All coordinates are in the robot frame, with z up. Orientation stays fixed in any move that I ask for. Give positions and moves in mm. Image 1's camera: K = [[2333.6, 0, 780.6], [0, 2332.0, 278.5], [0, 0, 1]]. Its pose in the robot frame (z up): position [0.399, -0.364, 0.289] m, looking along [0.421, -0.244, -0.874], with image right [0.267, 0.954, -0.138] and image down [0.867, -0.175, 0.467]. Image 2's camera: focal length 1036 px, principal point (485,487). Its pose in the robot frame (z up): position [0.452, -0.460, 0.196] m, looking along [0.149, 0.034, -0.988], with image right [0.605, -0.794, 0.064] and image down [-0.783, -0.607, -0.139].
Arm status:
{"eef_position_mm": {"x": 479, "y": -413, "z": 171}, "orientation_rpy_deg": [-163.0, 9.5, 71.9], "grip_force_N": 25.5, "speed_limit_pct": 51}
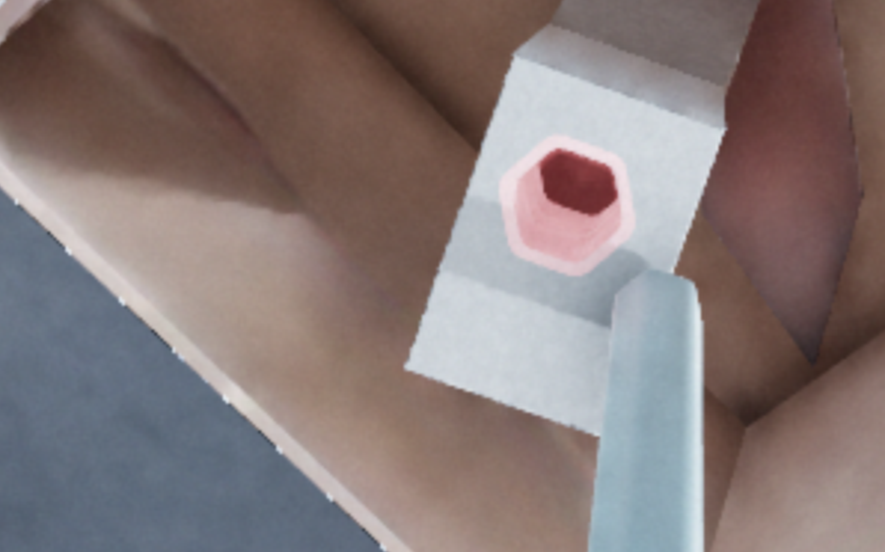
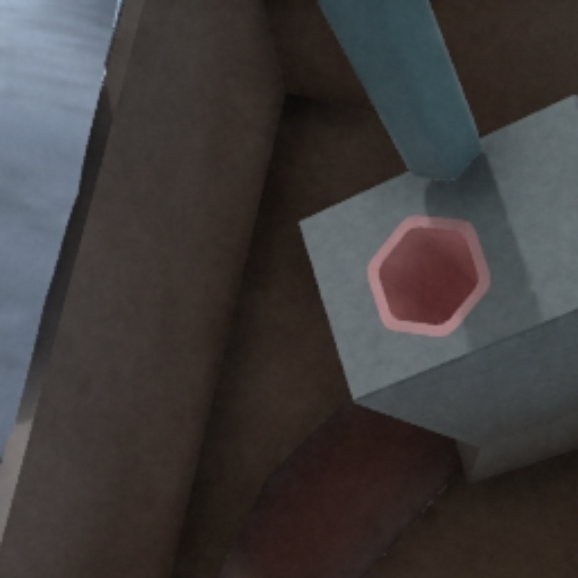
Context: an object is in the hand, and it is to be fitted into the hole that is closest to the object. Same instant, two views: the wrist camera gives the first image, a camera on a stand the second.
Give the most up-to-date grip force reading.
25.5 N
